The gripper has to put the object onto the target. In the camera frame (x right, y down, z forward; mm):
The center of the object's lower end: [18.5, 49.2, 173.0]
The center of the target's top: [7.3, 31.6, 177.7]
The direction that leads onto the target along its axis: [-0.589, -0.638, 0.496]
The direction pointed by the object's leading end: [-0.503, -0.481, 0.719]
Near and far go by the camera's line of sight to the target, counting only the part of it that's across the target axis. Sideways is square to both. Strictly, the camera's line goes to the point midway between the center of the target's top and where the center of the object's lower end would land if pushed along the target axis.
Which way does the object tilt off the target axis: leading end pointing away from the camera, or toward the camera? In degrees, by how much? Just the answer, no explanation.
Away, 16°

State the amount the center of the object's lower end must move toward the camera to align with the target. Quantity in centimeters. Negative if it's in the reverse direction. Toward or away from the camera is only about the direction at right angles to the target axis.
0.6

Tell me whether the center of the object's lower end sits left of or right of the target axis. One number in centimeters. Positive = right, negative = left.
-0.3
